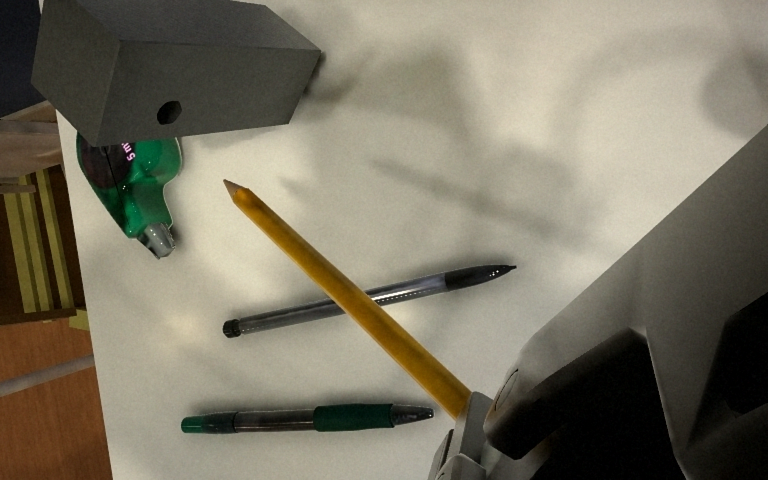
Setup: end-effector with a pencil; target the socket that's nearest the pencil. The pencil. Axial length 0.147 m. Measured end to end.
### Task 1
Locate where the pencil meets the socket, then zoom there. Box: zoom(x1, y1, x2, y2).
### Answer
zoom(110, 50, 320, 260)
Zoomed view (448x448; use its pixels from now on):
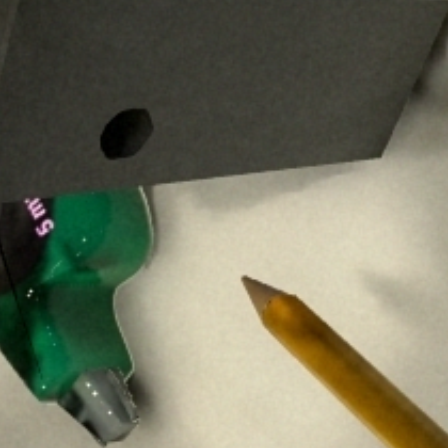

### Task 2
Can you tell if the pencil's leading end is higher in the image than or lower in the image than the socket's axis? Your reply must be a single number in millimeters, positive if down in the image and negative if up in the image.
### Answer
4.0

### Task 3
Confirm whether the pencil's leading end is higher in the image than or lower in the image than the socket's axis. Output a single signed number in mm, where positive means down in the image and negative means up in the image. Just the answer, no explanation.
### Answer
4.0

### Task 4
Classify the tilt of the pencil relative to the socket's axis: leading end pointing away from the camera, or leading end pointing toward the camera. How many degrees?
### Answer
23 degrees away

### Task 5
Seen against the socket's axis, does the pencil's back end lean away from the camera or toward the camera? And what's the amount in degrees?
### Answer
23 degrees toward

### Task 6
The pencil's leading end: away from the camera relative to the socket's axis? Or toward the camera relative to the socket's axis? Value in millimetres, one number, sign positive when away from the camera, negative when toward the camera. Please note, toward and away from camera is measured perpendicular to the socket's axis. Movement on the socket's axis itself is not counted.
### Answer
10.6

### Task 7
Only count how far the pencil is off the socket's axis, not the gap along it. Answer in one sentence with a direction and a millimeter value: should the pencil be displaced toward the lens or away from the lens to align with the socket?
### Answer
It should be displaced 10.6 mm toward the lens.

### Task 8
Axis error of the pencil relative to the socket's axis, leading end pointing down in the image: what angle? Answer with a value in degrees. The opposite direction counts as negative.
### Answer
1
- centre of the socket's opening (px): (127, 134)
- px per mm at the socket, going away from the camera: 4.1
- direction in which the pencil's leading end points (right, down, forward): [-0.62, -0.48, 0.62]
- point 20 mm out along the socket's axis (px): (204, 206)
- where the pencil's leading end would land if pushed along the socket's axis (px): (140, 179)
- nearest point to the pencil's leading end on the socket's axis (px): (235, 235)
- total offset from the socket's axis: 11.3 mm
